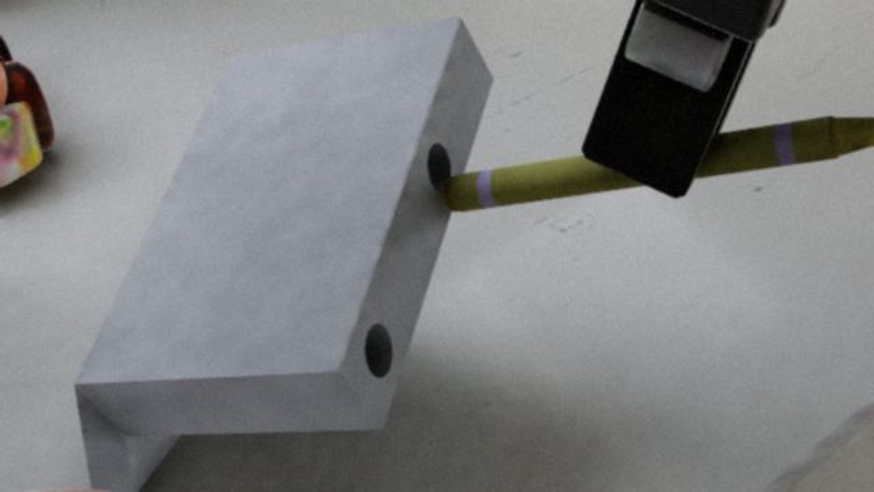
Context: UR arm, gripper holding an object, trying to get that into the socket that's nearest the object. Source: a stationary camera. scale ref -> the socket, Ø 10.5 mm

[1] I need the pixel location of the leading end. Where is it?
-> [451, 194]
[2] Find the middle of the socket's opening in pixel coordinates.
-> [439, 167]
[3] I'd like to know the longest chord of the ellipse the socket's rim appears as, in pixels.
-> 50
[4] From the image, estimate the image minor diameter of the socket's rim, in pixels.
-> 23
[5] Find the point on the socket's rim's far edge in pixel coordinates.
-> [450, 166]
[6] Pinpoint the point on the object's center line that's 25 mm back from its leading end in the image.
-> [559, 178]
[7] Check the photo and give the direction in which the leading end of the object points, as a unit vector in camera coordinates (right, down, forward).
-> [-0.87, 0.11, 0.48]
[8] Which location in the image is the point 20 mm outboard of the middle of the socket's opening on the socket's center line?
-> [527, 157]
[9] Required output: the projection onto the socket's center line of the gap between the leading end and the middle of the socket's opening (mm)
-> 1
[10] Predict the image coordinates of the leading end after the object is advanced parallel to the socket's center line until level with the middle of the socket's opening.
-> [449, 194]
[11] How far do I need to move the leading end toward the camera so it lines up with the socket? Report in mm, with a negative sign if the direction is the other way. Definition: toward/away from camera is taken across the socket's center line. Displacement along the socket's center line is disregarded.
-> 3
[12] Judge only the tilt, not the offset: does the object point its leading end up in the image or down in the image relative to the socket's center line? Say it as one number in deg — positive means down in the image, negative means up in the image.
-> 2
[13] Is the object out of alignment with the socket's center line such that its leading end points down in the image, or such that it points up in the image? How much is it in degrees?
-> 2 degrees down
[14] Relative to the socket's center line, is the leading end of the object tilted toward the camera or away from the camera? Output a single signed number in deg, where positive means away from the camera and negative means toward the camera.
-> 1
